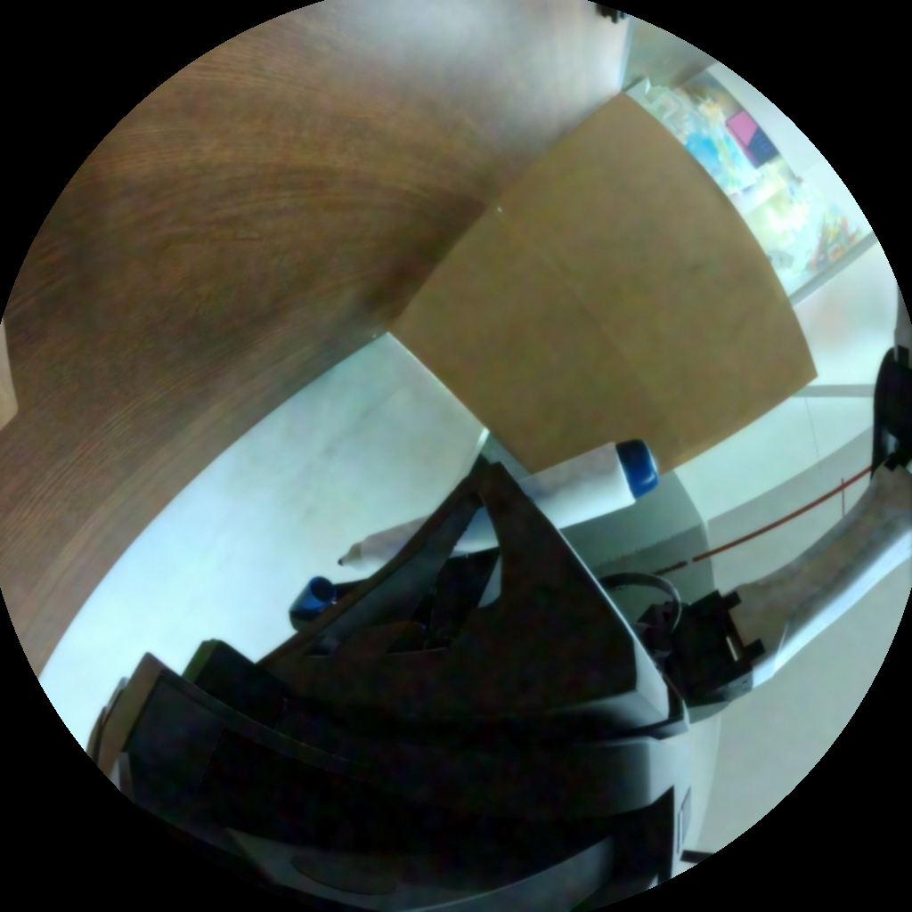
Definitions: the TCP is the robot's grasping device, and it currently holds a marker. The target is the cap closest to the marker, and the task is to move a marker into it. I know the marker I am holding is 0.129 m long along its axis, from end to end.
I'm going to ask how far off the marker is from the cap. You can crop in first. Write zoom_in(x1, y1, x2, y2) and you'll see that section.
zoom_in(290, 500, 420, 630)
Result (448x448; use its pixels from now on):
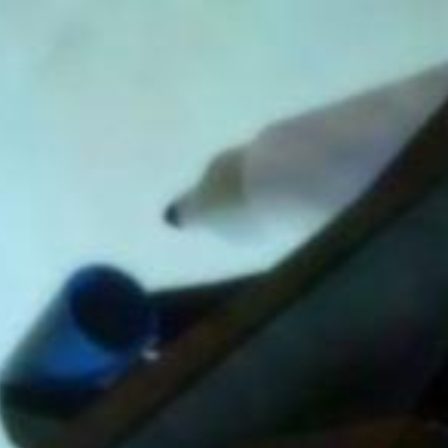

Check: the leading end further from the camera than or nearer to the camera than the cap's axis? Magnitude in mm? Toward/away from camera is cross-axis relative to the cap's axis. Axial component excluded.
further, 1.8 mm

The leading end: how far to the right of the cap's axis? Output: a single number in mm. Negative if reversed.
-2.7

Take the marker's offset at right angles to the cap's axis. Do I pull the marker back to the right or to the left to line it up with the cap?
right

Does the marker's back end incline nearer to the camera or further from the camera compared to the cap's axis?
nearer

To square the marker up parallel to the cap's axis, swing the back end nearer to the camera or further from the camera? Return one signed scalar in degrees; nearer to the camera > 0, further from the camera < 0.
-10
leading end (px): (168, 217)
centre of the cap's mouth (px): (110, 309)
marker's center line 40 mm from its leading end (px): (367, 165)
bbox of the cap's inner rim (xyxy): [68, 268, 152, 352]
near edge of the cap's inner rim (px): (85, 338)
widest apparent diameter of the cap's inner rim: 93 px
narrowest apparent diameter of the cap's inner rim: 73 px
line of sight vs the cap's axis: 33 degrees
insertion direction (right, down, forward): [-0.63, 0.66, 0.40]
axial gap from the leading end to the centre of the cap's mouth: 23.7 mm
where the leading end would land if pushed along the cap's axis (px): (103, 290)
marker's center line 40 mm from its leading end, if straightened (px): (320, 48)
